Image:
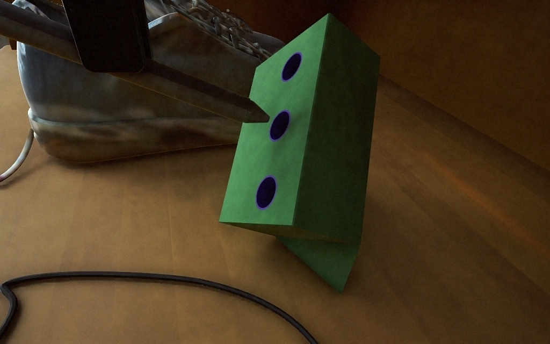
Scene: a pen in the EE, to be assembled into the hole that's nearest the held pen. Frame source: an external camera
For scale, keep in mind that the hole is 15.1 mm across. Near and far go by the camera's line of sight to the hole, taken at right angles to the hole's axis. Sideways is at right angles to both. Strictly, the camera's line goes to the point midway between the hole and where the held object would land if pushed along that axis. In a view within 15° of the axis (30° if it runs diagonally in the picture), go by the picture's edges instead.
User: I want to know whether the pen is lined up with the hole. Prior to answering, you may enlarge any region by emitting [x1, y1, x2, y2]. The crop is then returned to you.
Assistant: [160, 30, 330, 200]
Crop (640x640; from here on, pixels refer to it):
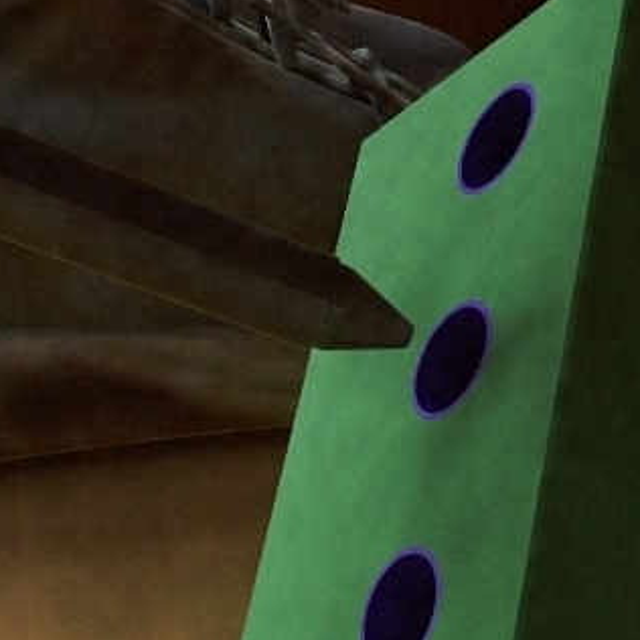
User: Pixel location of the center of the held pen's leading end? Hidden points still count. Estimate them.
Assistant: (412, 338)
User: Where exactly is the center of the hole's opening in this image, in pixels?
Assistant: (449, 359)
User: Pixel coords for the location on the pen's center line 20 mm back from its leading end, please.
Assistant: (264, 281)
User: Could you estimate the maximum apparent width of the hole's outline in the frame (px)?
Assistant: 116
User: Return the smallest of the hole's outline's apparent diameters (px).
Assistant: 56
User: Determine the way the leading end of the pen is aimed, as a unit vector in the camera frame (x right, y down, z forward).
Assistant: [0.91, 0.29, 0.31]
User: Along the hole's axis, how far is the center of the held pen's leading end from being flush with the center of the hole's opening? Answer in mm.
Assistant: 6.5 mm
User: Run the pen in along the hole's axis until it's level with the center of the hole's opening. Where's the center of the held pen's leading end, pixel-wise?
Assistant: (451, 358)
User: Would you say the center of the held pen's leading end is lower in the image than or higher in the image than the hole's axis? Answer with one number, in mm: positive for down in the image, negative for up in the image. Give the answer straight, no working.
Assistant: -0.3
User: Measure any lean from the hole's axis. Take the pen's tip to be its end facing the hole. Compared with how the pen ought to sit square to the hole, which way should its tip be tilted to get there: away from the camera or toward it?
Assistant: Away from the camera
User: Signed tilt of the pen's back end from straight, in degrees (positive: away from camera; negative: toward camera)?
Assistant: +13°
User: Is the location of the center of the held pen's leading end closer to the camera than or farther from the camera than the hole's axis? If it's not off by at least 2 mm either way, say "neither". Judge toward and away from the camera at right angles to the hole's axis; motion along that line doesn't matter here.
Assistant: neither
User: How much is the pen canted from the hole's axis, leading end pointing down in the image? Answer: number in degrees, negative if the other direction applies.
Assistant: -6
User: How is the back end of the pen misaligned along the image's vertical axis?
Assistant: Tilted down
